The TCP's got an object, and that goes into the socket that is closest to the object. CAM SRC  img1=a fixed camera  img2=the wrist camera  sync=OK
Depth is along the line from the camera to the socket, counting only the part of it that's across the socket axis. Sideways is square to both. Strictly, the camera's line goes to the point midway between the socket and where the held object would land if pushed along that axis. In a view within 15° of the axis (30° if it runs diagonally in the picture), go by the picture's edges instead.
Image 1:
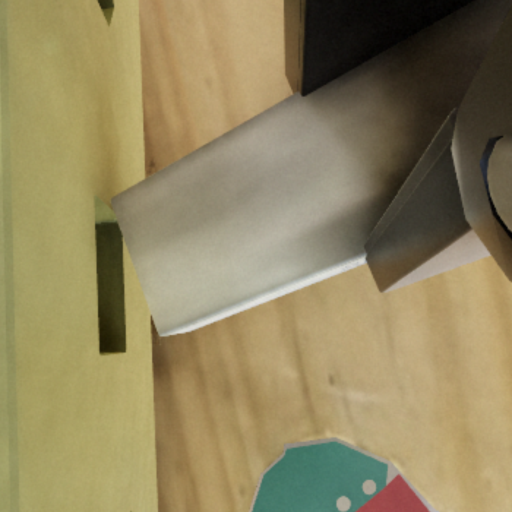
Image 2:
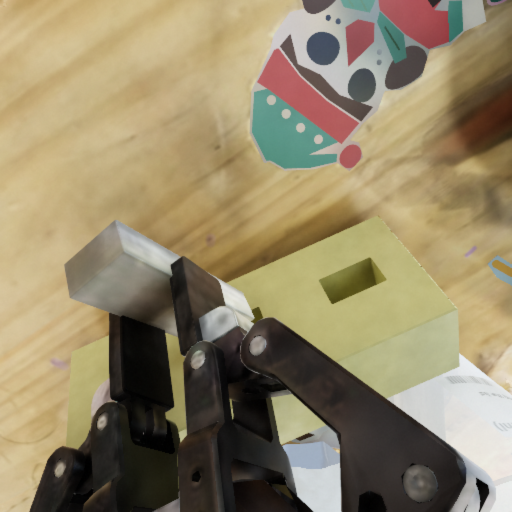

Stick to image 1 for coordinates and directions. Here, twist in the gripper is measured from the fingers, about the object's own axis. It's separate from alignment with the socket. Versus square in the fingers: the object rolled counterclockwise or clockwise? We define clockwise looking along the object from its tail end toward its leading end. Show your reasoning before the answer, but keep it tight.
Across its leading end, its midline runs from (127, 206) to (174, 334)
Square in the fingers, that would run from (130, 208) to (172, 335)
So it's rolled about 4° counterclockwise
So: counterclockwise
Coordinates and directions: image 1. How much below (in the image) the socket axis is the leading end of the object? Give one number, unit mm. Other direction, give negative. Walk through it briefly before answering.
Leading end at (150, 269), socket at (111, 280)
Gap along the axis ≈ 6.8 mm
Pushed straight in, it lands at (114, 272)
Its miss has a component of 7.6 px up in the image
Scale that way ≈ 5.62 px/mm
Offset = 7.6 / 5.62 = 1.4 mm
So: -1.4
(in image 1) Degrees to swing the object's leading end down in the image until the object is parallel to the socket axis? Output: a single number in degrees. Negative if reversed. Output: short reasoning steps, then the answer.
Leading end at (150, 269)
30 mm back along its center line: (320, 190)
If it were straight, that would be at (331, 256)
The difference has a component of 64.8 px up in the image
At about 6.5 px/mm, that's 64.8 / 6.5 = 10.0 mm
Its tail end leans asin(10.0 / 30) = 19° that way, so its leading end points down in the image
So: -19
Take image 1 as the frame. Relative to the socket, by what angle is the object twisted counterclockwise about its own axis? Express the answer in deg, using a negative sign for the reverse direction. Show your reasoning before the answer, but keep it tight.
Across its leading end, its midline runs from (127, 206) to (174, 334)
Matched to the socket, that would run from (128, 207) to (173, 335)
So it's rolled about 2° counterclockwise
So: 2
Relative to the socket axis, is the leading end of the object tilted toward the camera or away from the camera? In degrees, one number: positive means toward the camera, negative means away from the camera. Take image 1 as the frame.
-10
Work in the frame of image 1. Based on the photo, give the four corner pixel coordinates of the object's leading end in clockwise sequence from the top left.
(107, 198), (144, 214), (188, 332), (158, 338)
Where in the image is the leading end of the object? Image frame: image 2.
(227, 321)
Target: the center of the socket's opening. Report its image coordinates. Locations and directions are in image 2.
(237, 330)
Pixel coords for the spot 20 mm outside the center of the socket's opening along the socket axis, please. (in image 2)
(220, 303)
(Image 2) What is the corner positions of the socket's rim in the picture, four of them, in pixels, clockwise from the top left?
(207, 329), (259, 306), (268, 332), (214, 356)
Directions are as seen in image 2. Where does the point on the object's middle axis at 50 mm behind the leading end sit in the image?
(148, 284)
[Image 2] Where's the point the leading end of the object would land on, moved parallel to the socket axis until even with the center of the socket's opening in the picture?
(233, 329)
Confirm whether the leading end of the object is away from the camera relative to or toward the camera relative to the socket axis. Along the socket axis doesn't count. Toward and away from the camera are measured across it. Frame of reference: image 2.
away
